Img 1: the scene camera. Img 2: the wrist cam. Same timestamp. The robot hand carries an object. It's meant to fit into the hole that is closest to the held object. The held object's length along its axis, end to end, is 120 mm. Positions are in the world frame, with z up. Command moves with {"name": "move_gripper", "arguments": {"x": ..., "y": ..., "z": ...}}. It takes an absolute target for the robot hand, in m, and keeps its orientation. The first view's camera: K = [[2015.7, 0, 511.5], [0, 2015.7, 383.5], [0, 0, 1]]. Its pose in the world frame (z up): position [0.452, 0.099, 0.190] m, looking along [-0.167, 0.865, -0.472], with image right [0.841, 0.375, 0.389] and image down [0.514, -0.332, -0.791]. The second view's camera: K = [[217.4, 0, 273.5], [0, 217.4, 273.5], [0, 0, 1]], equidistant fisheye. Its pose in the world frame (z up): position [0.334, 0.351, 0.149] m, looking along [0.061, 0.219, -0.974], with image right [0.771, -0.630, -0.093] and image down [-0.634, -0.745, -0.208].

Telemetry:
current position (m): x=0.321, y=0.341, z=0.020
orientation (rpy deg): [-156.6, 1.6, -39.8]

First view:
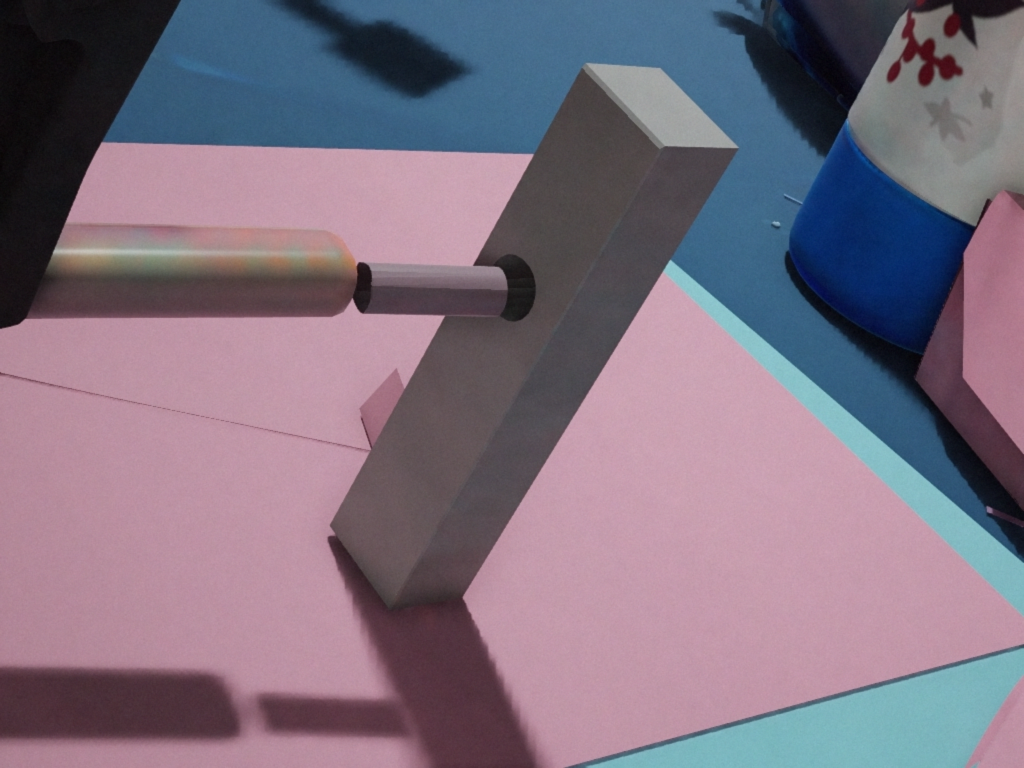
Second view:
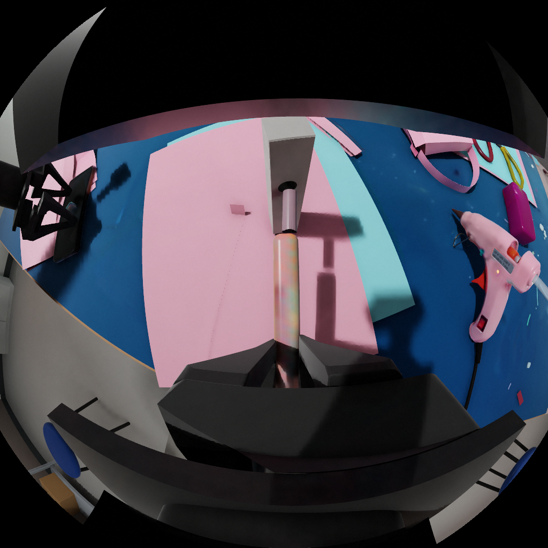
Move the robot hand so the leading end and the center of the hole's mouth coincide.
{"name": "move_gripper", "arguments": {"x": 0.322, "y": 0.345, "z": 0.020}}
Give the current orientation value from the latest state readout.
[-156.6, 1.6, -39.8]
